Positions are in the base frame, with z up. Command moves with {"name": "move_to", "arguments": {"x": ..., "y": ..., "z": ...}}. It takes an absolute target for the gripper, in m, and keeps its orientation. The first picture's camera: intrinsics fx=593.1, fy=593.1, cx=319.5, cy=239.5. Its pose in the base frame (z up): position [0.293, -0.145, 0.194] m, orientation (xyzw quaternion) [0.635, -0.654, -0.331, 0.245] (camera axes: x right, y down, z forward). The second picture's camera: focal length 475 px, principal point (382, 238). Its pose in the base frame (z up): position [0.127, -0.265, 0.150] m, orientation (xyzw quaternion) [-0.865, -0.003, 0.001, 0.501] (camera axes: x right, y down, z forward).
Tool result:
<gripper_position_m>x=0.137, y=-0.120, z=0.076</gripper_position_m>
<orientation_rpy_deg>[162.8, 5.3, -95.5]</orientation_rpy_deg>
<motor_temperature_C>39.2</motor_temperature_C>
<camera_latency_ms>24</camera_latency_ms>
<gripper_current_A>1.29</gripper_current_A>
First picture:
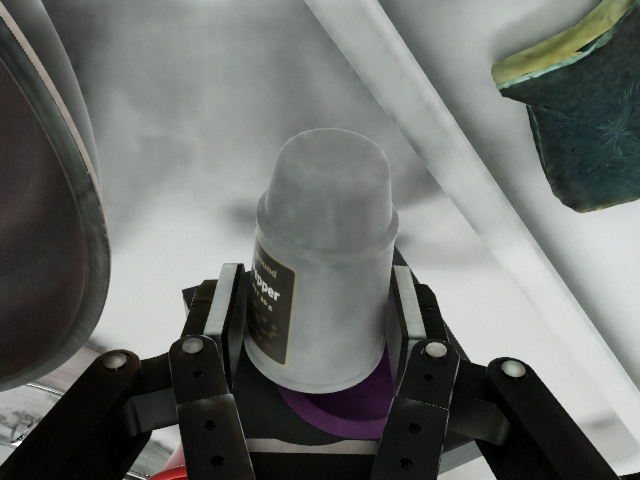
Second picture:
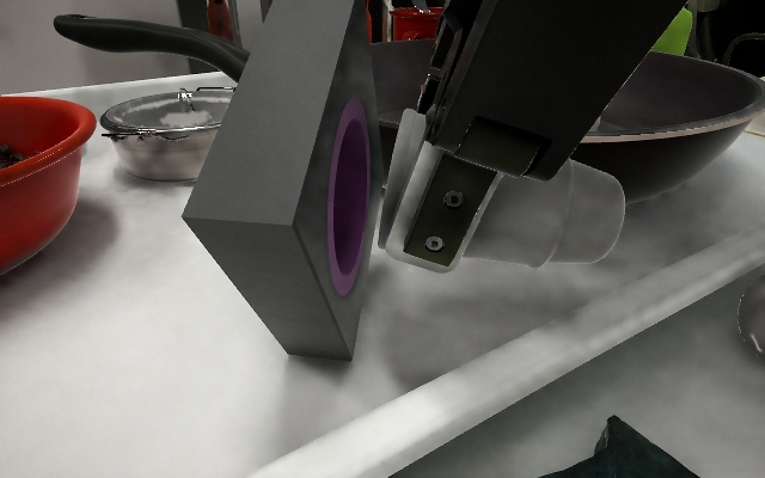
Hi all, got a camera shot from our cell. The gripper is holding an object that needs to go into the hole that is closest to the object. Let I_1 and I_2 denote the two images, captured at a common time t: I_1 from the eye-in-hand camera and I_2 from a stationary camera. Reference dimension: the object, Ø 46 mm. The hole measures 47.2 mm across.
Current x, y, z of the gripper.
x=0.137, y=-0.120, z=0.076
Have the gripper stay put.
{"name": "move_to", "arguments": {"x": 0.137, "y": -0.120, "z": 0.076}}
